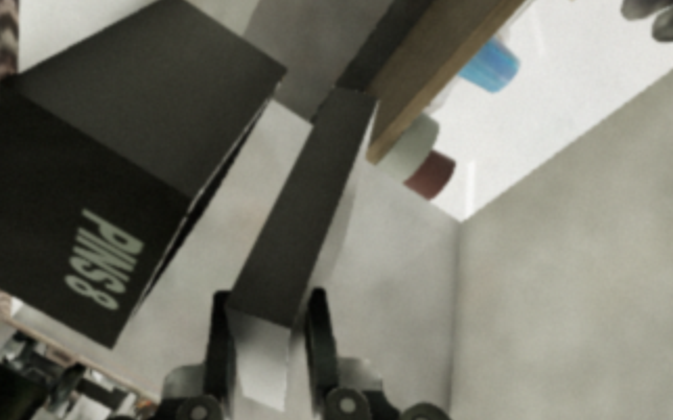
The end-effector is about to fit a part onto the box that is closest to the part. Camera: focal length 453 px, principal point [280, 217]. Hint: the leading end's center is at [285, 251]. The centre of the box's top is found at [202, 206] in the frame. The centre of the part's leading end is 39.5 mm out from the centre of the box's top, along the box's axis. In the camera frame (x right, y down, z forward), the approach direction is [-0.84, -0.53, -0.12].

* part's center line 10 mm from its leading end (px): [307, 259]
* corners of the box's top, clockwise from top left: [289, 67], [205, 209], [110, 352], [194, 200]
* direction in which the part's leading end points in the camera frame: [-0.93, -0.30, 0.20]
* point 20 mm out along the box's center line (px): [242, 231]
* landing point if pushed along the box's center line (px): [204, 202]

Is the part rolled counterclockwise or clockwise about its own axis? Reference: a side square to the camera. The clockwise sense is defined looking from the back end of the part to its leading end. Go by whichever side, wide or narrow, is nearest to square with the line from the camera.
clockwise

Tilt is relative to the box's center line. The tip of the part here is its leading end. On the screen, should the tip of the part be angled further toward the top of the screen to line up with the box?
Yes

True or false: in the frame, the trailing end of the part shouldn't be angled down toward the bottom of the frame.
False

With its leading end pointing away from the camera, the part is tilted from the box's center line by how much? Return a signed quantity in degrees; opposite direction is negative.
20

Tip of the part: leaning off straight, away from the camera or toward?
Away

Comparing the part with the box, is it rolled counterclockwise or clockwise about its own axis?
counterclockwise

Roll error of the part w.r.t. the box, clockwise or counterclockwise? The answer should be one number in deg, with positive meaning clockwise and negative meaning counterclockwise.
-16
